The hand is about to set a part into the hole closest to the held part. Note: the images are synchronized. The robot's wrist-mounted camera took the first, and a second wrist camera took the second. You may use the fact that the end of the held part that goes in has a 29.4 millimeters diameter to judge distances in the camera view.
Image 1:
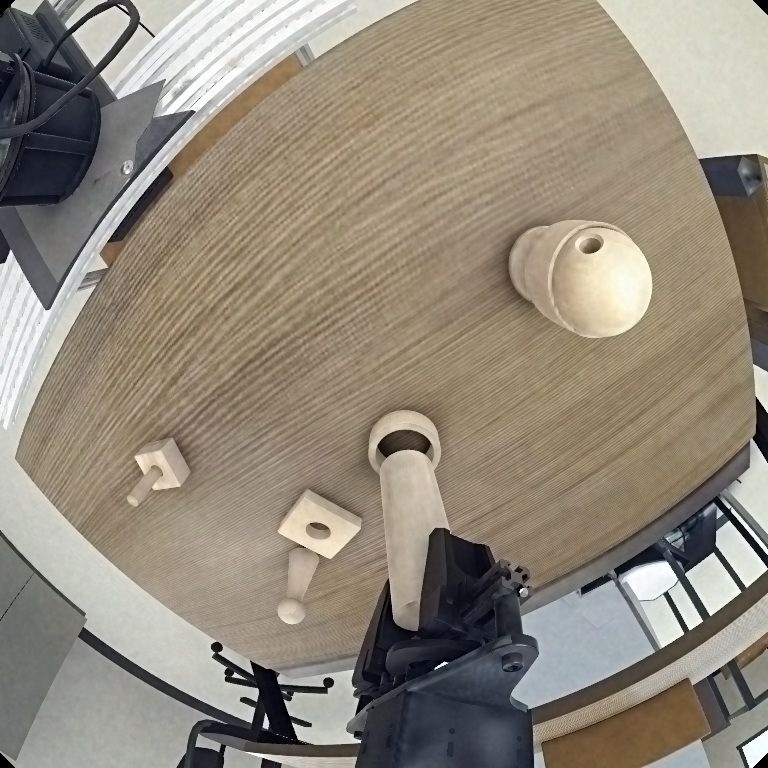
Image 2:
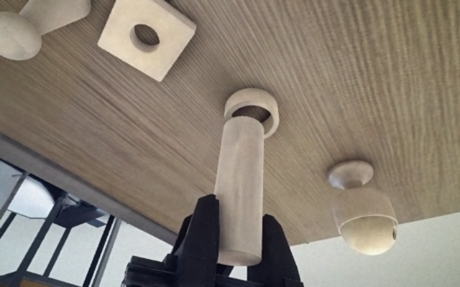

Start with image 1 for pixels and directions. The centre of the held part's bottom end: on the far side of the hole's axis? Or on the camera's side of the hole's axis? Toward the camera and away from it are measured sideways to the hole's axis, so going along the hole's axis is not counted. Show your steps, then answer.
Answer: Image 1: leading end at (406, 470), hole at (404, 455)
Image 2: leading end at (243, 129), hole at (251, 122)
Let g be the gap along the axis, d the offset away from image 1's camera, and s the offset to the right in image 1
s ≈ 0.4 mm
In image 1 it looks 8.4 mm out along the axis: 0.57 g + 0.82 d = 8.4
In image 2 it looks 4.6 mm out along the axis: 0.67 g - 0.04 d + 0.74 s = 4.6
Solving: g = 6.8 mm, d = 5.5 mm
So: Far side

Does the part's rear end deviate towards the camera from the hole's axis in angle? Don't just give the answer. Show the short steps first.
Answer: Leading end at (406, 470)
50 mm back along its center line: (418, 539)
If it were straight, that would be at (408, 536)
The difference has a component of 3.8 px away from the camera
At about 1.48 px/mm, that's 3.8 / 1.48 = 2.6 mm
Its rear end leans asin(2.6 / 50) = 3° that way, so its leading end points towards the camera
So: No

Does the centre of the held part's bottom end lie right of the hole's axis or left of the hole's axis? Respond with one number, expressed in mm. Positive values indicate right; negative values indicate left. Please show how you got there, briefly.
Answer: Leading end at (406, 470), hole at (404, 455)
Gap along the axis ≈ 6.7 mm
Pushed straight in, it lands at (405, 463)
Its miss has a component of 0.6 px right
Scale that way ≈ 1.77 px/mm
Offset = 0.6 / 1.77 = 0.3 mm
So: 0.3

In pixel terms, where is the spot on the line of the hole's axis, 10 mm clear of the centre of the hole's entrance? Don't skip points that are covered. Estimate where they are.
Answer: (405, 465)

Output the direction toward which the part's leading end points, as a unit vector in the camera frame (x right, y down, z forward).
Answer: [-0.07, -0.44, 0.90]

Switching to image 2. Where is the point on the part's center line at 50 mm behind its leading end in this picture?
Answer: (238, 190)

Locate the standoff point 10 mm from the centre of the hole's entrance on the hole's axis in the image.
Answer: (251, 132)

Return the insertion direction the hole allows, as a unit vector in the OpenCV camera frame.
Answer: [0.04, -0.73, 0.68]

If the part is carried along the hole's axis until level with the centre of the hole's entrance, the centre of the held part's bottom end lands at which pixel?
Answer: (243, 123)
